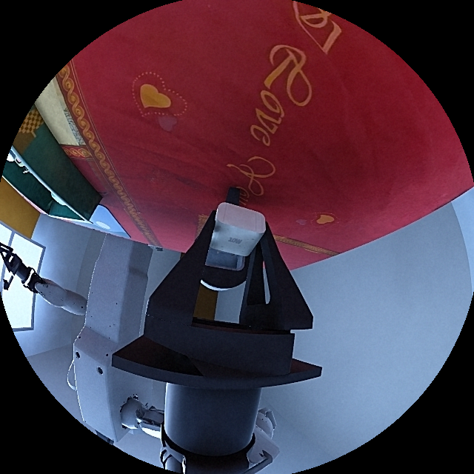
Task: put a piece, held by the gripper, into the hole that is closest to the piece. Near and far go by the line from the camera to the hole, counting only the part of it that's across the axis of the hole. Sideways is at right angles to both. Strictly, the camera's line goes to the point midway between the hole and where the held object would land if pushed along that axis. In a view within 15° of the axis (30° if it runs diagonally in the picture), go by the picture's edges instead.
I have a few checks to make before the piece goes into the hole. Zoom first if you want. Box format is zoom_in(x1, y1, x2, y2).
zoom_in(170, 200, 270, 300)
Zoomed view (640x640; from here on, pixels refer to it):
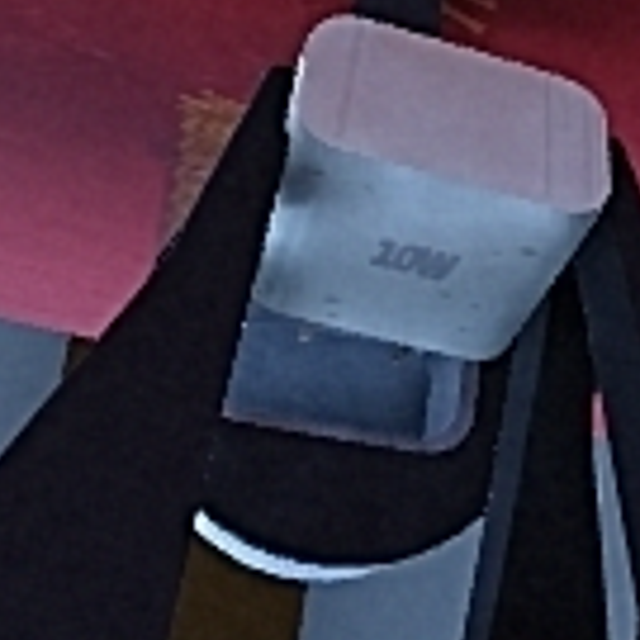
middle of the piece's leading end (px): [351, 336]
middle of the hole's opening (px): [342, 354]
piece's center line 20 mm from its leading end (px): [392, 251]
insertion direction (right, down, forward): [-0.18, 0.35, 0.92]
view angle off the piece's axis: 35°
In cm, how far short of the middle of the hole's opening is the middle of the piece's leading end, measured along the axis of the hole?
Unclear from this far: probably 0 to 1.6 cm. A closer look would settle it.
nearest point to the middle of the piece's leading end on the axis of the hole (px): [351, 334]
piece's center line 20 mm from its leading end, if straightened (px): [371, 291]
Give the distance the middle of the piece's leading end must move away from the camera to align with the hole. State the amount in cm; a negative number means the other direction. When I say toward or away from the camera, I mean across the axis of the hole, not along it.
0.0
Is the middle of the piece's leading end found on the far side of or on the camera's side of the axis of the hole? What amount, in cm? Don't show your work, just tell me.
0.0 cm
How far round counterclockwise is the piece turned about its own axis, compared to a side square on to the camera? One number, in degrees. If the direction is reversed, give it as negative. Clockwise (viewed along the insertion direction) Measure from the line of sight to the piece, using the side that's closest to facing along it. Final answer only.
14
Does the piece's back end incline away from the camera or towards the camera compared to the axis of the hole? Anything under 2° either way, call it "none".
away
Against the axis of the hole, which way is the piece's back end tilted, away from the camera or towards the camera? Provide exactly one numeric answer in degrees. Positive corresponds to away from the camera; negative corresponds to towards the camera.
18
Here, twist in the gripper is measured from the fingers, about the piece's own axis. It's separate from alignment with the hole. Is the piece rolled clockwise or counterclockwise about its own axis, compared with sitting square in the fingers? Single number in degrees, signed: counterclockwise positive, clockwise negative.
-1
